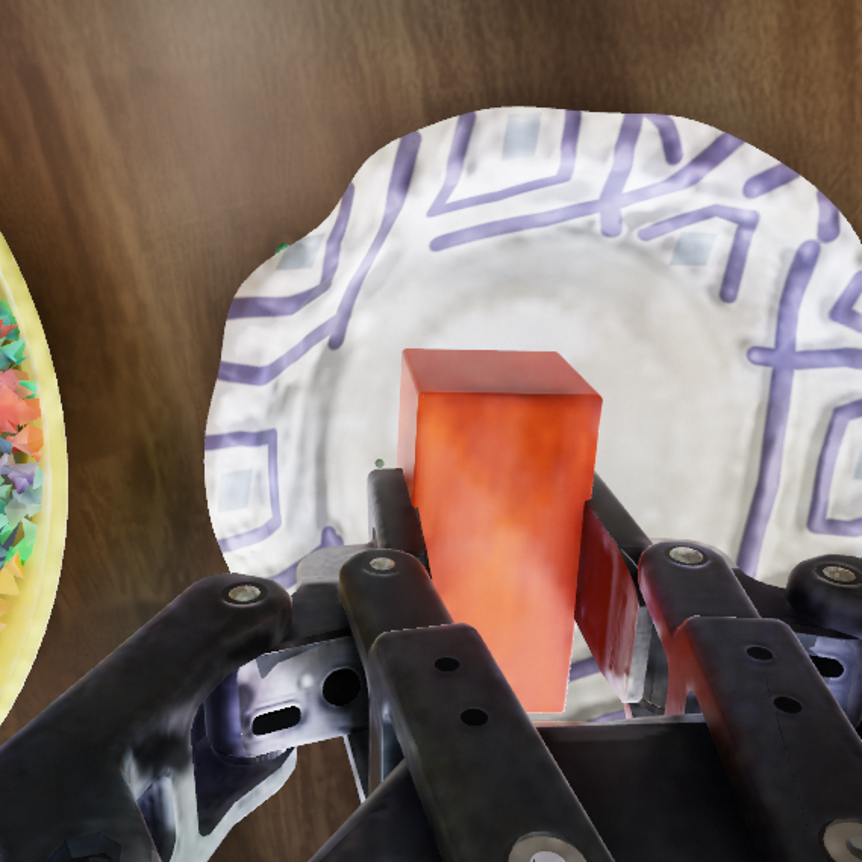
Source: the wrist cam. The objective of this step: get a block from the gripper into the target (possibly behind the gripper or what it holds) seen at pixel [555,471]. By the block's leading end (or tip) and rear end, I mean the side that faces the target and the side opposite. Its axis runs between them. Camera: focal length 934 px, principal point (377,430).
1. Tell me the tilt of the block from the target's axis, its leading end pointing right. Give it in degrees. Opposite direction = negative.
-5.1

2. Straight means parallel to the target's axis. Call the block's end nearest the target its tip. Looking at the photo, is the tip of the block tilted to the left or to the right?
To the left.

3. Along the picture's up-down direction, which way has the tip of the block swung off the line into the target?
Upward

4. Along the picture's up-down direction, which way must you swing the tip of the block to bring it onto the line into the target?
Downward

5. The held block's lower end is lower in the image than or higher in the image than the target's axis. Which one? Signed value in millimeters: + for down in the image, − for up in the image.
2.1

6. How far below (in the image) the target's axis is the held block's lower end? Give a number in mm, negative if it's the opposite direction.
2.1

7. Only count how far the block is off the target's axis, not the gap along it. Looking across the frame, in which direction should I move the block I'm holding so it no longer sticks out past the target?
To the right.

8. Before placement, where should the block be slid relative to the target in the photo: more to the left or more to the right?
It should be slid more to the right.
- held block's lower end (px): (469,497)
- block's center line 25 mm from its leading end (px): (494,556)

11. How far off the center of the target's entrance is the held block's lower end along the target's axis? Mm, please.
Hard to tell when looking along the axis: roughly 4 to 25 mm. A side view would settle it.
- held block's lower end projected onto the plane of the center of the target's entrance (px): (463,481)
